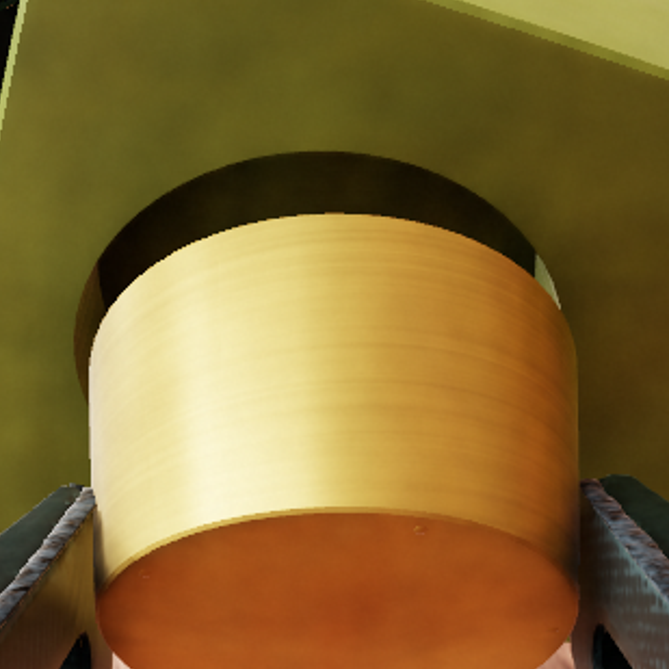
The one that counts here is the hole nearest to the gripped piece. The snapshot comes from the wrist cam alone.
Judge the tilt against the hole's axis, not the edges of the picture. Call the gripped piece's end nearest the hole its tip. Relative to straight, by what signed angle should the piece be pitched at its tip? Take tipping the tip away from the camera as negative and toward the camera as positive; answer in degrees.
-9°

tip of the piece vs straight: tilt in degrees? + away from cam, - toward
-9°

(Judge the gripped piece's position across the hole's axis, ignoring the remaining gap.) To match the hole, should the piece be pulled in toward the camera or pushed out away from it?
Pushed out

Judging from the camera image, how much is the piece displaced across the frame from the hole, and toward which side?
2 mm toward the right

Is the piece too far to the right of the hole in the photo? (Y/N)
Y
